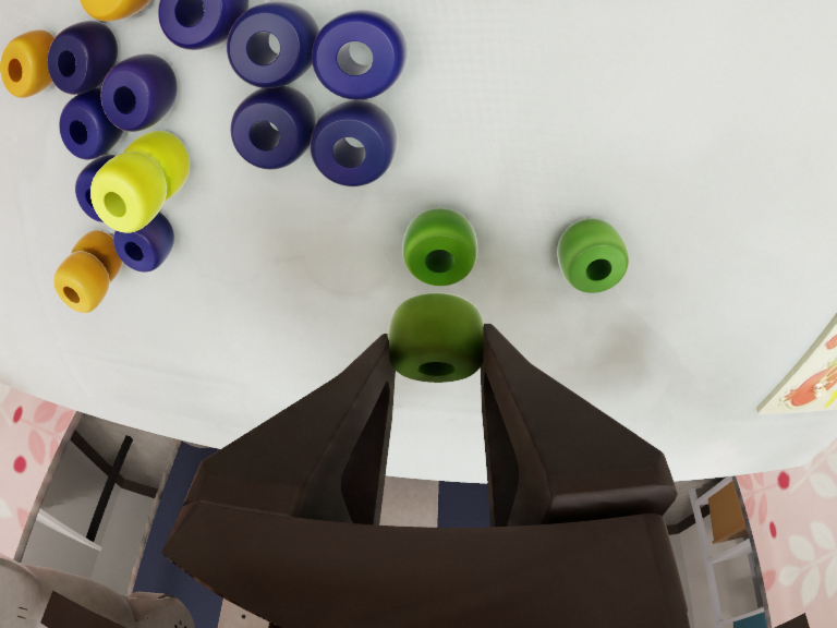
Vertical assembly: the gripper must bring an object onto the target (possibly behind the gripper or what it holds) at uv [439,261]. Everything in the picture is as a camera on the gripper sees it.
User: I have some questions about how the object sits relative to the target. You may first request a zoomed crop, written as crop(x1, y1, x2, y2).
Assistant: crop(300, 180, 520, 400)
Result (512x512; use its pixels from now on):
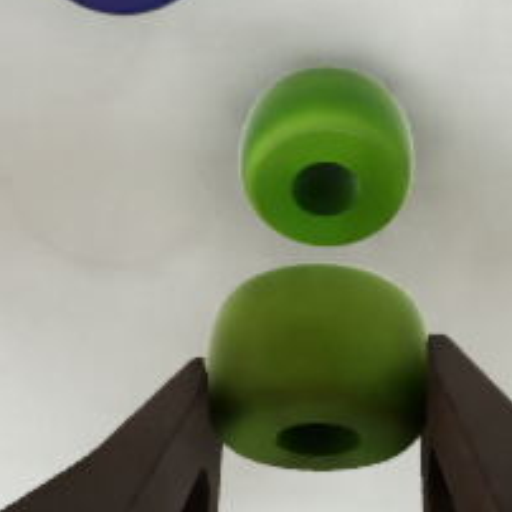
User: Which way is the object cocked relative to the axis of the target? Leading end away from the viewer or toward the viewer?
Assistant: Toward
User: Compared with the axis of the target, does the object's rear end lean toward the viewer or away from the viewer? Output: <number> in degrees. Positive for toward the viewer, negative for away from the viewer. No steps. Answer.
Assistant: -17
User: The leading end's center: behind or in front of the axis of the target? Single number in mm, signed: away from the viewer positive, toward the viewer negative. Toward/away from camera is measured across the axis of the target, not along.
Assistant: -4.4
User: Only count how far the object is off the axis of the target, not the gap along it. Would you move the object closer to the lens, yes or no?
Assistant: No
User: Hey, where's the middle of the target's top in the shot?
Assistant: (325, 190)
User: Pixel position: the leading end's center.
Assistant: (319, 307)
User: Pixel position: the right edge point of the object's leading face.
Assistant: (418, 309)
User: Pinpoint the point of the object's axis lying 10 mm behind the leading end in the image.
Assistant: (318, 377)
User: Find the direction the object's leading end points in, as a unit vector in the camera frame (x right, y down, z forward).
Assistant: [0.03, -0.88, 0.48]
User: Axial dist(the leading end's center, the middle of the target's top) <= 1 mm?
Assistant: No
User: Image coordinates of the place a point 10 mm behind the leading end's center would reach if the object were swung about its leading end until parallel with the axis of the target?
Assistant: (317, 364)
